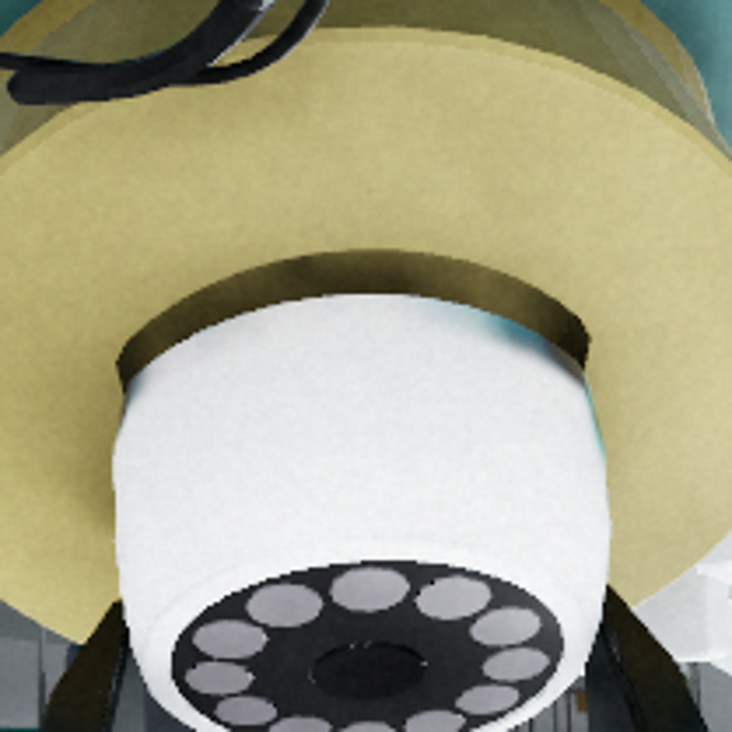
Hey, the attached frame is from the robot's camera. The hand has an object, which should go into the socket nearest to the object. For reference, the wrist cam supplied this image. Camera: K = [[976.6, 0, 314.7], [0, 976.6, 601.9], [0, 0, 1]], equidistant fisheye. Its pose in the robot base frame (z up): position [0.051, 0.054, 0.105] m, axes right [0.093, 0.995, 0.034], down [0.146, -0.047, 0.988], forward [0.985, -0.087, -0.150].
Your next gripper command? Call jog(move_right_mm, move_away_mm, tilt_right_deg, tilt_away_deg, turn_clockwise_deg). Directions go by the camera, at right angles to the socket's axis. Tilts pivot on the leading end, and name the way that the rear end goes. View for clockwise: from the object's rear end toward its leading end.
jog(0.5, -3.0, 1, 0, 0)

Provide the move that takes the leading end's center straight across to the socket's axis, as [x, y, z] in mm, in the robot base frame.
[-2.7, 0.5, -1.2]

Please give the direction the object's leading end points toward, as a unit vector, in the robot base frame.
[0.40, -0.04, -0.91]

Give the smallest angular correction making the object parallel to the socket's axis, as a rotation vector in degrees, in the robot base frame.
[-1, 0, 0]

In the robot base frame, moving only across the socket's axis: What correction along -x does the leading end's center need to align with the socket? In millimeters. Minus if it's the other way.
2.7

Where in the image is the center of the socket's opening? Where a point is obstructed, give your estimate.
[357, 473]

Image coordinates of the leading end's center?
[356, 502]

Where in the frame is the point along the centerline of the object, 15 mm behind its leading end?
[362, 585]

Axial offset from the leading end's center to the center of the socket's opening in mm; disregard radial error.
3.3 mm

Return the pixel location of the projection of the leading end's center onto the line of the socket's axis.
[358, 489]

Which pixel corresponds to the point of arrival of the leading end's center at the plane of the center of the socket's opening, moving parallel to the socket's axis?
[355, 485]
